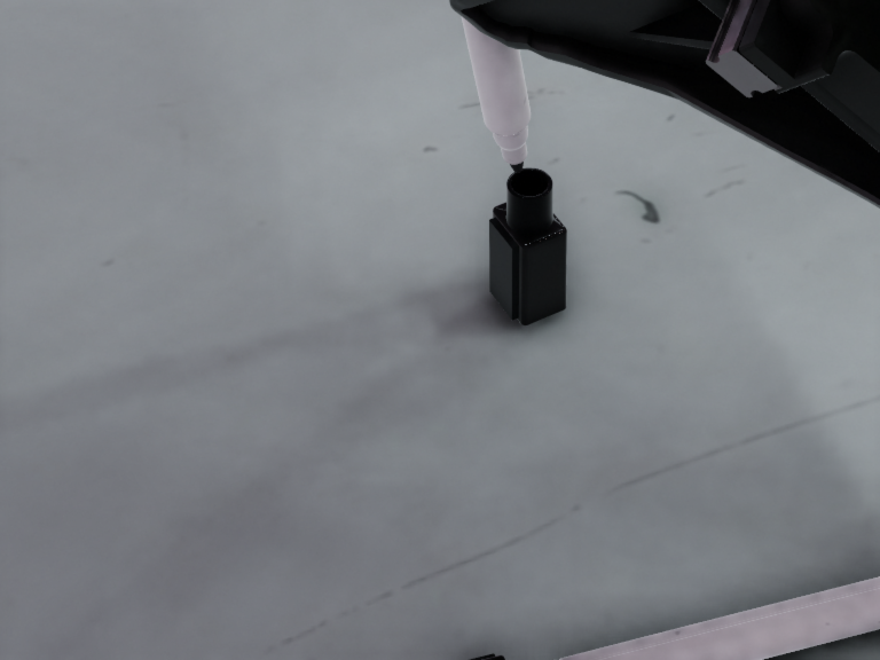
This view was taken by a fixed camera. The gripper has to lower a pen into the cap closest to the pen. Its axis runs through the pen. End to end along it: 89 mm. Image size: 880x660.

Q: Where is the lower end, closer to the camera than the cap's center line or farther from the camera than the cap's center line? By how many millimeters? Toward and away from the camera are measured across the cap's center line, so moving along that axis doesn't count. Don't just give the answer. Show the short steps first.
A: Lower end at [518, 169], cap at [529, 183]
Gap along the axis ≈ 3.4 mm
Pushed straight in, it lands at [518, 181]
Its miss has a component of 1.5 px farther from the camera
Scale that way ≈ 3.46 px/mm
Offset = 1.5 / 3.46 = 0.4 mm
Answer: Farther, 0.4 mm
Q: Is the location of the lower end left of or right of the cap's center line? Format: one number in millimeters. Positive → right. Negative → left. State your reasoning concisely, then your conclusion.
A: Lower end at [518, 169], cap at [529, 183]
Gap along the axis ≈ 3.4 mm
Pushed straight in, it lands at [518, 181]
Its miss has a component of 11.6 px left
Scale that way ≈ 5.02 px/mm
Offset = 11.6 / 5.02 = 2.3 mm
Answer: -2.3
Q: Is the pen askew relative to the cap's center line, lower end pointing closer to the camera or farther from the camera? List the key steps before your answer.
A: Lower end at [518, 169]
30 mm back along its center line: [500, 80]
If it were straight, that would be at [517, 53]
The difference has a component of 22.9 px closer to the camera
At about 3.49 px/mm, that's 22.9 / 3.49 = 6.6 mm
Its top leans asin(6.6 / 30) = 13° that way, so its lower end points farther from the camera
Answer: Farther
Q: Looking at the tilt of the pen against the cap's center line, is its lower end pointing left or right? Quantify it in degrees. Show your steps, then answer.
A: Lower end at [518, 169]
30 mm back along its center line: [500, 80]
If it were straight, that would be at [517, 53]
The difference has a component of 17.1 px left
At about 5.32 px/mm, that's 17.1 / 5.32 = 3.2 mm
Its top leans asin(3.2 / 30) = 6° that way, so its lower end points right
Answer: Right, 6 degrees
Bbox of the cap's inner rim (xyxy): [511, 170, 548, 196]
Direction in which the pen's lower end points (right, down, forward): [0.14, 0.50, 0.86]
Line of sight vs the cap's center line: 46 degrees
